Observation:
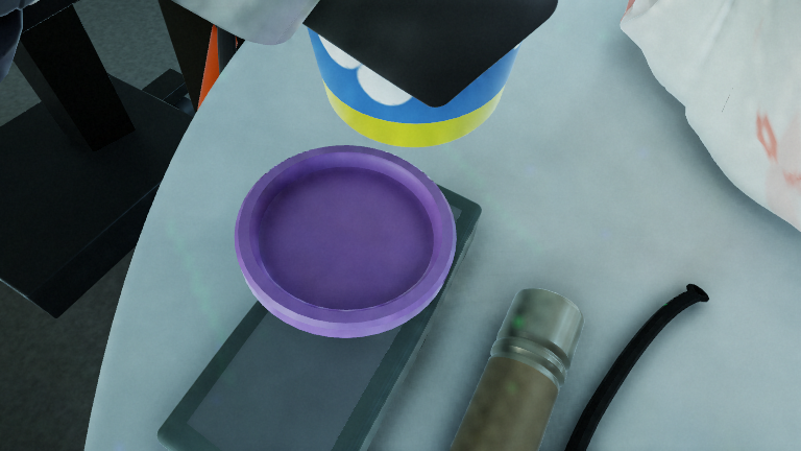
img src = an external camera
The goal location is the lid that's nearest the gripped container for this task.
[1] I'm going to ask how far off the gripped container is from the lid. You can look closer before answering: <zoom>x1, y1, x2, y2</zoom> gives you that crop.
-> <zoom>120, 0, 550, 430</zoom>
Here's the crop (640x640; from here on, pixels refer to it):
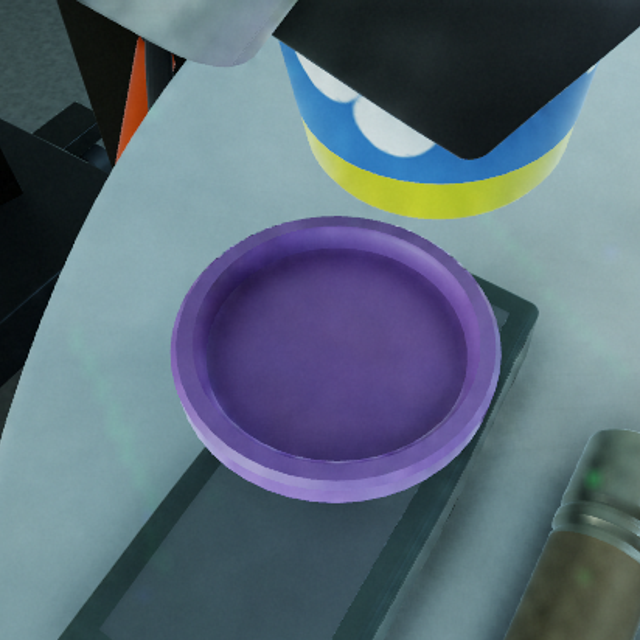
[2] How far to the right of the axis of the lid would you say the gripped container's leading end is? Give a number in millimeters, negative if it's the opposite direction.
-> +13.5
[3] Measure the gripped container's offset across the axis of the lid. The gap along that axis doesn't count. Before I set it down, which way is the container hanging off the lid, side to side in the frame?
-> Right
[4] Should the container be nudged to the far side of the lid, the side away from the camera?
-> No
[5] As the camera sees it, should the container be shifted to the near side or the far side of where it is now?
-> the near side
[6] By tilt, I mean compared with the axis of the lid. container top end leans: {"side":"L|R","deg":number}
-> {"side":"L","deg":6}
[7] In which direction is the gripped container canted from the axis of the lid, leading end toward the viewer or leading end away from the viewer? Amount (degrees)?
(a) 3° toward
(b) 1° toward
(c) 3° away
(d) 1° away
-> c
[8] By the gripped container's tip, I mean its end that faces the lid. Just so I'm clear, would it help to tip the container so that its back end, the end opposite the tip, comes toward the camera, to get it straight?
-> No
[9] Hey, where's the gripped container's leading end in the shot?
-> x=437, y=123
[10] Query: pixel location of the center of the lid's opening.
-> x=337, y=332
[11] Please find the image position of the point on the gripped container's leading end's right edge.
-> x=568, y=122
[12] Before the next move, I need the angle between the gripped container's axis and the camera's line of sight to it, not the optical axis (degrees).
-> 48°
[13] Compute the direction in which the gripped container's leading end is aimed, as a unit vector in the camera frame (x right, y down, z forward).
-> [0.03, 0.51, 0.86]
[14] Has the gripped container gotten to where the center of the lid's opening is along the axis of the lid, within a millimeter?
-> No
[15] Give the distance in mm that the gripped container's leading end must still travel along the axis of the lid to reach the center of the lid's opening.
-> 23.2 mm
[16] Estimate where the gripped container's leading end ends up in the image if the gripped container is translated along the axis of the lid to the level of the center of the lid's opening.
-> x=424, y=232
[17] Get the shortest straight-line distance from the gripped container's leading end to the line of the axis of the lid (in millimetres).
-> 25.8 mm
